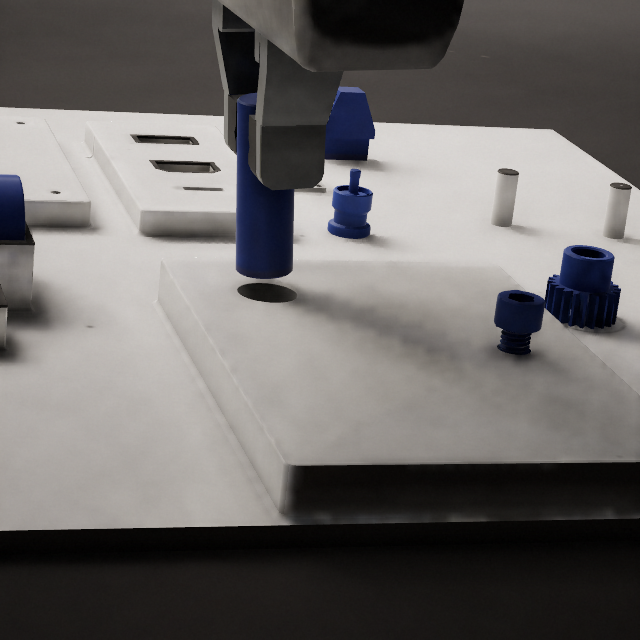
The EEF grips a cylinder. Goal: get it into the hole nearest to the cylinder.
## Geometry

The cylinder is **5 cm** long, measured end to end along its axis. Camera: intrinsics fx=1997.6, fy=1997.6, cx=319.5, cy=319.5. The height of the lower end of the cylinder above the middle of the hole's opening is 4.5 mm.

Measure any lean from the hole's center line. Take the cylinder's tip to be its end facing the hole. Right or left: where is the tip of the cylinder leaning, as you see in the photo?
right
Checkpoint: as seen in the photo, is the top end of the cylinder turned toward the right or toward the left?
left
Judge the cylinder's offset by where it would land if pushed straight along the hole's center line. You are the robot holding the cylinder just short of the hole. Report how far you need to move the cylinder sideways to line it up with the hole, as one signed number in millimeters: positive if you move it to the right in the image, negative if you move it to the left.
+1.5 mm
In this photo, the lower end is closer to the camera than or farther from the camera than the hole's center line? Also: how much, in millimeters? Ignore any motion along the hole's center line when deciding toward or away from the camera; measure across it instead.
6.0 mm farther
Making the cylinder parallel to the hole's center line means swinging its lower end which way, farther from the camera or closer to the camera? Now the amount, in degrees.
1° closer
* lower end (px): [264, 270]
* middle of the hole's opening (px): [267, 292]
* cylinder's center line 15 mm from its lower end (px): [264, 219]
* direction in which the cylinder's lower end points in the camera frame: [-0.02, 0.94, 0.34]
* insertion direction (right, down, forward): [-0.11, 0.94, 0.32]
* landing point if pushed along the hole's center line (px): [262, 285]
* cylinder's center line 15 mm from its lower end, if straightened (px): [269, 219]
